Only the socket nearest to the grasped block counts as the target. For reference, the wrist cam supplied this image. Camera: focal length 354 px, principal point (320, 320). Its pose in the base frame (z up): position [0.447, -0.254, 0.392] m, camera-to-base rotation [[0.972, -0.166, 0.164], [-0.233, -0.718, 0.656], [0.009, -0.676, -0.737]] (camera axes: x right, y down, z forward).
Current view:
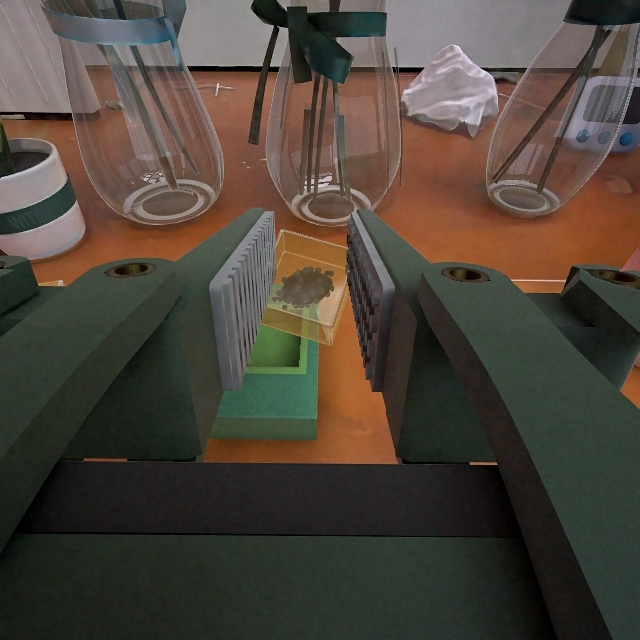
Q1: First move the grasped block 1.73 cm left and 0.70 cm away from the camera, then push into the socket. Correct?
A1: No. Tilt the grasped block's tail end 3° right and 20° away from the camera, pivoting on its bottom. Twist it 17° counterclockwise, as seen from its tail end. Then make that move, and slide it straight in.
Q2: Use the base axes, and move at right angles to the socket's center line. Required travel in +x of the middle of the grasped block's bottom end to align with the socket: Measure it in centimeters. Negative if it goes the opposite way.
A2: -1.65
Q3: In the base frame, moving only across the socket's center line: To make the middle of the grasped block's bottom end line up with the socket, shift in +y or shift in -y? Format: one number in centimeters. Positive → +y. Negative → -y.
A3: 0.86
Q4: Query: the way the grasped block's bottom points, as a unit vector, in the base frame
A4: [0.08, 0.34, -0.94]
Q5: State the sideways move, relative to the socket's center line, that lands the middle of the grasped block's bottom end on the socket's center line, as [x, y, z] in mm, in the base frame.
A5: [-16.5, 8.6, 0.0]
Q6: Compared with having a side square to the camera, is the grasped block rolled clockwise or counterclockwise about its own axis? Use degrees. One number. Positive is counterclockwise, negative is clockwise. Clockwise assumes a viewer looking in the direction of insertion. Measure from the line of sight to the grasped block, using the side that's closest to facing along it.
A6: -22
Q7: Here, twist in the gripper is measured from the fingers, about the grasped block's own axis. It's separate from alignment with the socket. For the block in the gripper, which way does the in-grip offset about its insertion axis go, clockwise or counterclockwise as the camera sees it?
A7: clockwise
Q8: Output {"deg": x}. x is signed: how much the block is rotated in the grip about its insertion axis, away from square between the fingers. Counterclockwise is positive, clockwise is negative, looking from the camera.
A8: {"deg": -17}
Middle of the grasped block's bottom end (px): (306, 296)
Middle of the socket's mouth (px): (266, 335)
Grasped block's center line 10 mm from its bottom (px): (305, 283)
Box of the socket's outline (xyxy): [224, 308, 302, 367]
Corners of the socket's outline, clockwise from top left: (237, 308), (302, 309), (299, 367), (224, 366)
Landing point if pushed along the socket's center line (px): (307, 344)
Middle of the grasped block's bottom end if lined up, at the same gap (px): (258, 287)
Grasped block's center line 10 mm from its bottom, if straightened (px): (305, 275)
